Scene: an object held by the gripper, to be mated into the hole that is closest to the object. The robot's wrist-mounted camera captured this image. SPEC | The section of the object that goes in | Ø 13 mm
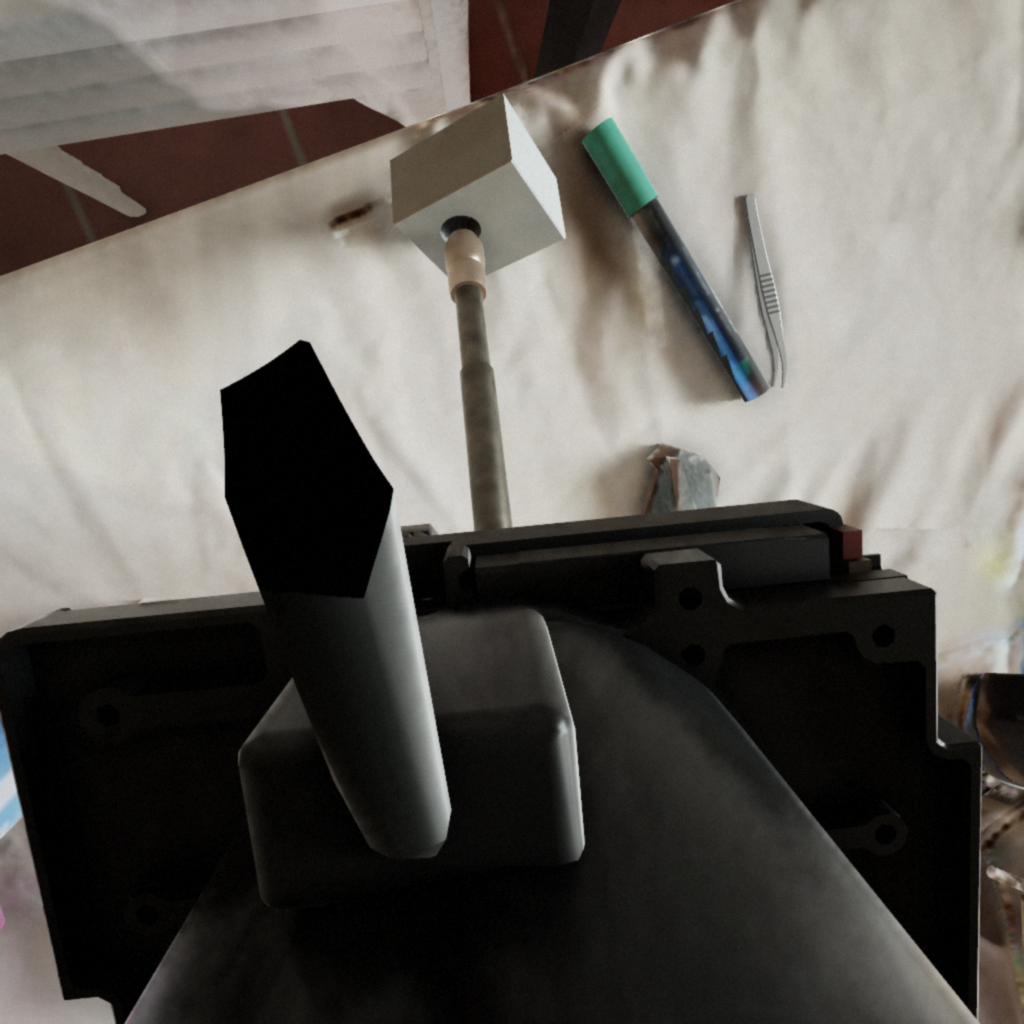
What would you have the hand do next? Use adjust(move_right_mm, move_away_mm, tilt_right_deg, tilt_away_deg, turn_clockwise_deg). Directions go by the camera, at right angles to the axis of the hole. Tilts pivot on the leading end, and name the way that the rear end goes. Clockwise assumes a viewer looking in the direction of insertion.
adjust(-0.3, -0.3, 0, 7, 0)
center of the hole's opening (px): (460,231)
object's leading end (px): (462,238)
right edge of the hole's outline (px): (481,229)
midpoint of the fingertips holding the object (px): (502,608)
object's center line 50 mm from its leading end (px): (474,353)
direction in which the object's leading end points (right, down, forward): [-0.11, -0.89, 0.45]
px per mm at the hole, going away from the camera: 2.2
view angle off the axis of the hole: 47°
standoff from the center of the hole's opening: 2.9 mm
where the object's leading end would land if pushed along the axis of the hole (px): (461,231)
